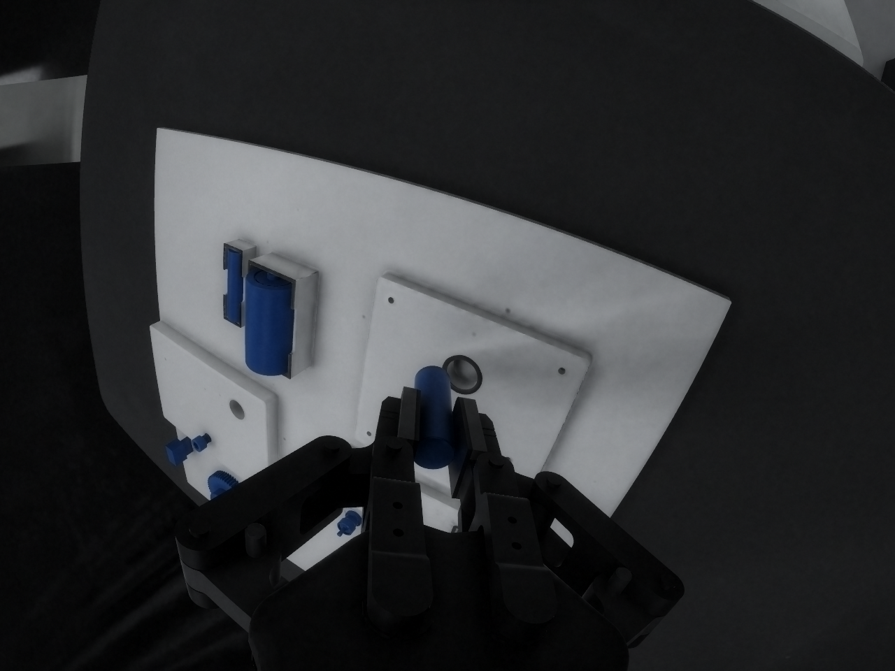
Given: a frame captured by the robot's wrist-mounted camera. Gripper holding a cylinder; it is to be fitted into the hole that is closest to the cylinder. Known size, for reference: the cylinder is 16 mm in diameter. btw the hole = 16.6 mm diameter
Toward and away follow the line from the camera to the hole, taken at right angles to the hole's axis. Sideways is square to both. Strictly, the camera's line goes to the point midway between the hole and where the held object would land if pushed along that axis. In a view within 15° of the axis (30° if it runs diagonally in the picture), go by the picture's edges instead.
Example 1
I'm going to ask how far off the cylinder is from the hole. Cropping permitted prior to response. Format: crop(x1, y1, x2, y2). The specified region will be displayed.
crop(340, 290, 570, 520)
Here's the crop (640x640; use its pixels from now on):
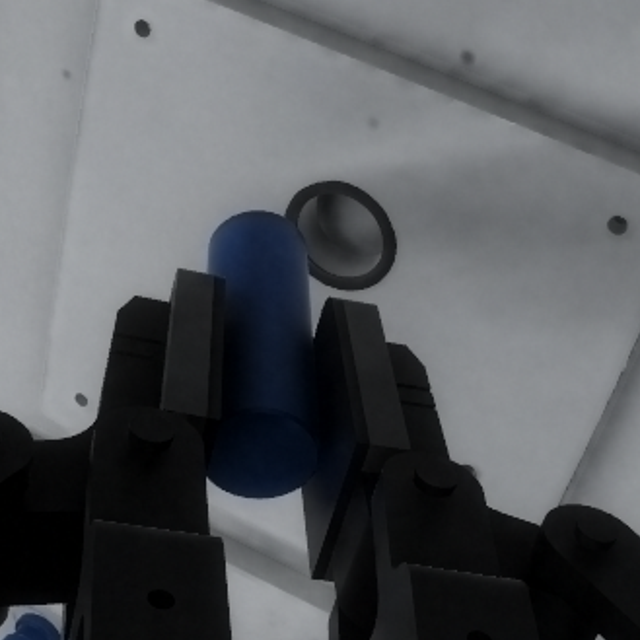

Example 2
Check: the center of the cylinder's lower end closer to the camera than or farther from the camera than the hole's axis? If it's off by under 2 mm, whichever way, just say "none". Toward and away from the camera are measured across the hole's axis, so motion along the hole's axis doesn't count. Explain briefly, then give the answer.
Leading end at (257, 251), hole at (339, 236)
Gap along the axis ≈ 23.3 mm
Pushed straight in, it lands at (315, 193)
Its miss has a component of 14.7 px closer to the camera
Scale that way ≈ 4.62 px/mm
Offset = 14.7 / 4.62 = 3.2 mm
Final answer: Closer

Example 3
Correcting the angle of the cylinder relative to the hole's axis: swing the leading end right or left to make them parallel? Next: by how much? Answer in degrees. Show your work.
Leading end at (257, 251)
50 mm back along its center line: (258, 456)
If it were straight, that would be at (91, 415)
The difference has a component of 148.0 px right
At about 7.67 px/mm, that's 148.0 / 7.67 = 19.3 mm
Its back end leans asin(19.3 / 50) = 23° that way, so its leading end points left
Final answer: Right, 23°
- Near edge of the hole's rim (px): (366, 208)
